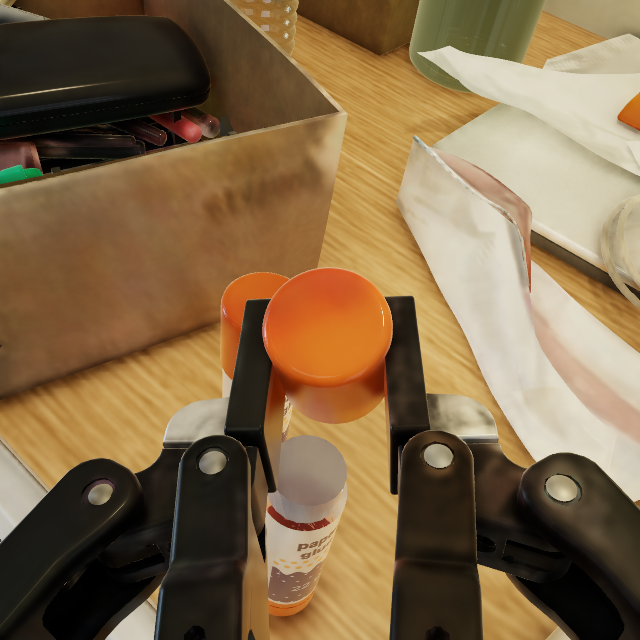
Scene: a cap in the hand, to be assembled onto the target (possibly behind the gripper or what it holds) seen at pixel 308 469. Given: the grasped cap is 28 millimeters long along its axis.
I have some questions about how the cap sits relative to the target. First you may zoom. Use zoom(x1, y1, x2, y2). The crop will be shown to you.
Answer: zoom(150, 200, 520, 570)
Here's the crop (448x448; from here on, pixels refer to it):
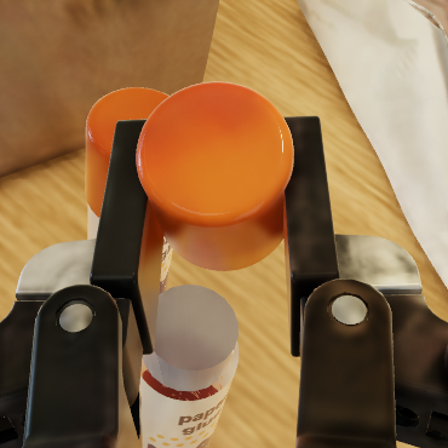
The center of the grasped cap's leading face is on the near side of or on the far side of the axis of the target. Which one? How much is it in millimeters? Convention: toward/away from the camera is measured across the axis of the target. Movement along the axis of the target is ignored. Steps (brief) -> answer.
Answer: Leading end at (224, 205), target at (192, 325)
Gap along the axis ≈ 36.3 mm
Pushed straight on, it lands at (202, 298)
Its miss has a component of 28.5 px to the far side
Scale that way ≈ 3.91 px/mm
Offset = 28.5 / 3.91 = 7.3 mm
Answer: Far side, 7.3 mm
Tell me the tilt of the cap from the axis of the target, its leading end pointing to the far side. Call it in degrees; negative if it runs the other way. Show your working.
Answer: Leading end at (224, 205)
20 mm back along its center line: (217, 166)
If it were straight, that would be at (240, 138)
The difference has a component of 27.5 px to the near side
At about 4.31 px/mm, that's 27.5 / 4.31 = 6.4 mm
Its back end leans asin(6.4 / 20) = 19° that way, so its leading end points to the far side
Answer: 19
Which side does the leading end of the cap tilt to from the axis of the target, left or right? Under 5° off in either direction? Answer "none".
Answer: Right
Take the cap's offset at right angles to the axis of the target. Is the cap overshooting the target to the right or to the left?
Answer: right
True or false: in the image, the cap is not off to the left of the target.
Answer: True
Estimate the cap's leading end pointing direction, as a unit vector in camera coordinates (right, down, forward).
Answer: [0.08, 0.41, 0.91]
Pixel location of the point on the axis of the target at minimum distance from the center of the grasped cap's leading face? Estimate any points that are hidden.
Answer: (212, 234)
